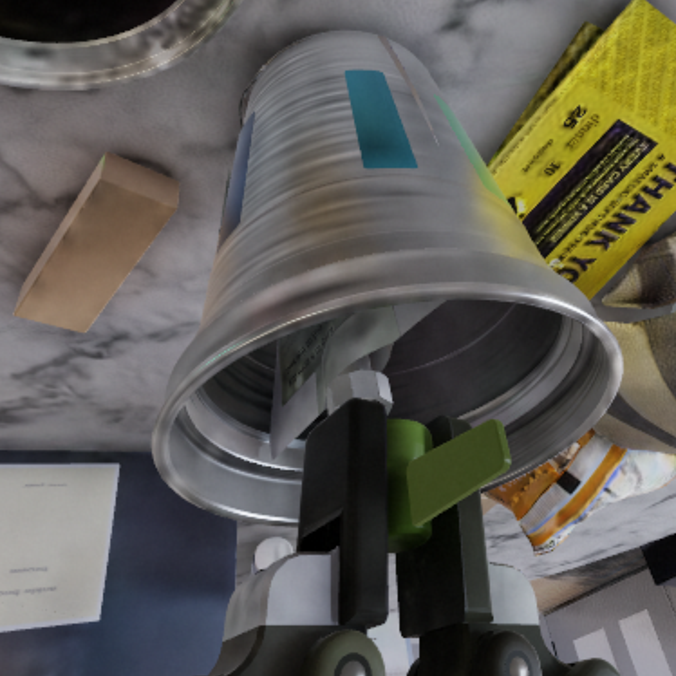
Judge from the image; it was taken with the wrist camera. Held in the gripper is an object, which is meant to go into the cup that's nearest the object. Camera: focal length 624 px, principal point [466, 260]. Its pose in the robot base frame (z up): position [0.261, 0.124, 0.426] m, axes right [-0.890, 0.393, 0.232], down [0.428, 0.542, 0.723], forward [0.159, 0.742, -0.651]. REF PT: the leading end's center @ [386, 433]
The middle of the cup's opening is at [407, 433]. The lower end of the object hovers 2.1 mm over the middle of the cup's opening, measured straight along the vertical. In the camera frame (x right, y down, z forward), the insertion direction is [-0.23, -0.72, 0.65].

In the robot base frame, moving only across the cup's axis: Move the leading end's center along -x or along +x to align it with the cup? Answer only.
-x
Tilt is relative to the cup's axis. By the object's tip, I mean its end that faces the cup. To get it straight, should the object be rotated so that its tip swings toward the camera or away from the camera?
Away from the camera
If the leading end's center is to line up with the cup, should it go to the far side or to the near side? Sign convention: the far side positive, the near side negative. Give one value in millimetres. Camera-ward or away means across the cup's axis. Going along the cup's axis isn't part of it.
6.2
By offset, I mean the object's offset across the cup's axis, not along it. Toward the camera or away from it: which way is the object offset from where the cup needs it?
Toward
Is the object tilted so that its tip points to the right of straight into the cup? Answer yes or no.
yes
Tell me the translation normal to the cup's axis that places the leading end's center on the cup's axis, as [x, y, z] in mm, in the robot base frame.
[-1.4, 7.3, 0.0]
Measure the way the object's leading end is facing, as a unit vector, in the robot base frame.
[-0.07, -0.01, -1.00]
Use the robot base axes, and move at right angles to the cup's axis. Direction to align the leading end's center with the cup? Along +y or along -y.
+y
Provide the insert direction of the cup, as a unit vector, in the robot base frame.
[0.00, 0.00, -1.00]
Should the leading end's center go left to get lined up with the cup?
no
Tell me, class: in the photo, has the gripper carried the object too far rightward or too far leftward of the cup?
It has carried it too far leftward.
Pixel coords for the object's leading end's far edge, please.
[390, 450]
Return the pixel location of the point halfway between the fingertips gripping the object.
[390, 427]
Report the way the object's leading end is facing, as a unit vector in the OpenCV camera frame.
[-0.17, -0.76, 0.63]
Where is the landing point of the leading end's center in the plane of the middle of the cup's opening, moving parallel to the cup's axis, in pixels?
[385, 423]
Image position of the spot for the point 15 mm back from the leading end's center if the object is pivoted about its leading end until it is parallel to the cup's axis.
[398, 504]
